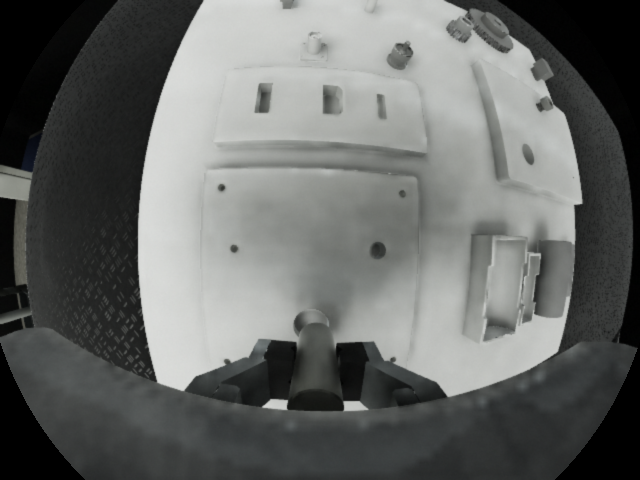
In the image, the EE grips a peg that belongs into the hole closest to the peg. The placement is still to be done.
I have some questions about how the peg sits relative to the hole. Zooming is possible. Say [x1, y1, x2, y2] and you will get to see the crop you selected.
[230, 260, 410, 440]
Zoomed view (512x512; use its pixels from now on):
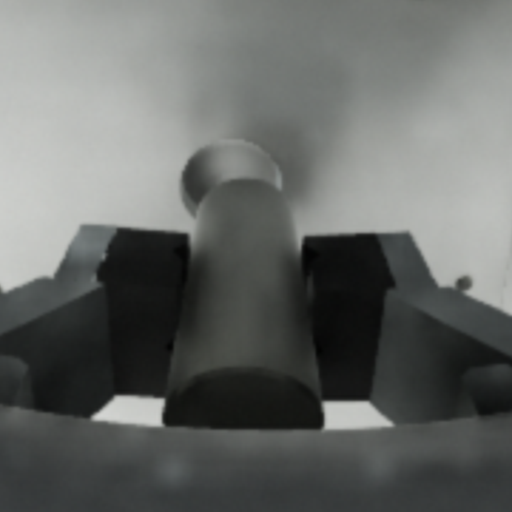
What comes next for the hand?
Swing the peg's back end 5° right, pivoting on its leading end. Move the peg 1.6 mm left and 3.8 mm towards the camera. Then slide it straight in.
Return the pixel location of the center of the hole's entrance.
(231, 187)
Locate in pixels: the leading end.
(245, 220)
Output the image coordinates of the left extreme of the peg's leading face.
(197, 225)
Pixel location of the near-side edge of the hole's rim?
(223, 140)
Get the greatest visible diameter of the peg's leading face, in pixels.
98
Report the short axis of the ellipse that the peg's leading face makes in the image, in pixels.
85
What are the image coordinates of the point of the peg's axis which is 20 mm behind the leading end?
(244, 283)
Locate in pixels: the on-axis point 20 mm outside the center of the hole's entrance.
(237, 237)
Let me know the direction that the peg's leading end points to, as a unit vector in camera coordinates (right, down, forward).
[-0.01, -0.04, 1.00]
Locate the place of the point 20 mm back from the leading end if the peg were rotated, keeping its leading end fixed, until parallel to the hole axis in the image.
(256, 279)
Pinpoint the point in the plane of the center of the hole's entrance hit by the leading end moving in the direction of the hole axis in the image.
(242, 205)
